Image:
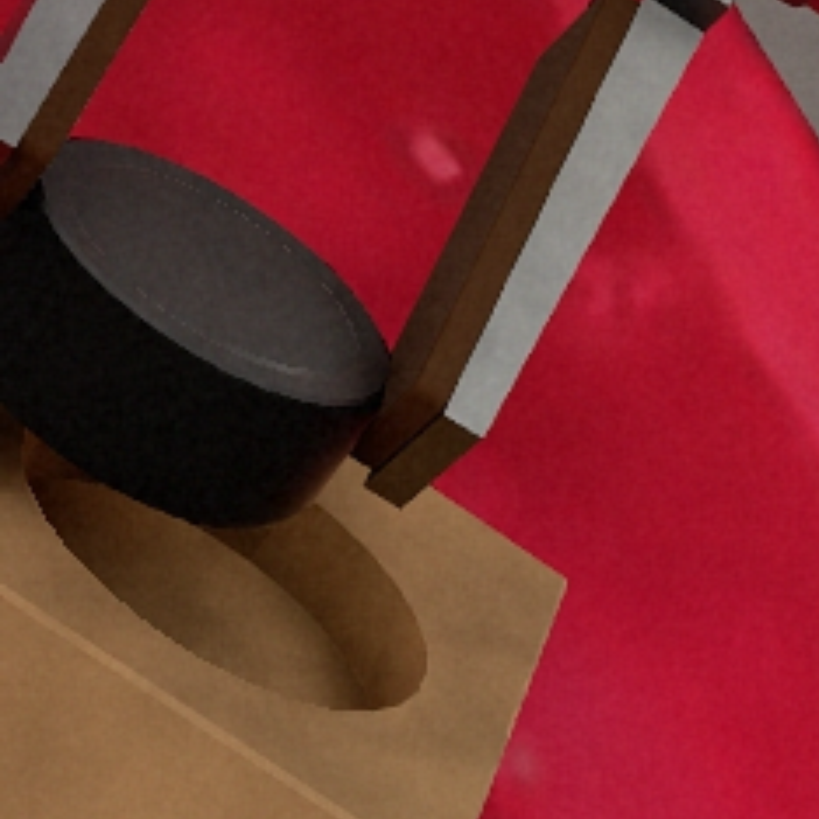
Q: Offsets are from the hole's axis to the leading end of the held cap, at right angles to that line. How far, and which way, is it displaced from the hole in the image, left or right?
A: 14 mm left
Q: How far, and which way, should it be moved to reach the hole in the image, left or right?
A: 14 mm right
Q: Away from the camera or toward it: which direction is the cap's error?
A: Away from the camera.
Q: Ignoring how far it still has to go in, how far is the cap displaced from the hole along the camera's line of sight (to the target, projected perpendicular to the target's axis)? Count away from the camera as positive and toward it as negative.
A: +2 mm
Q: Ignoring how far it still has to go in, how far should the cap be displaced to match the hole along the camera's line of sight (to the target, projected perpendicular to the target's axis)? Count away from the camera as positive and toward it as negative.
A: -2 mm
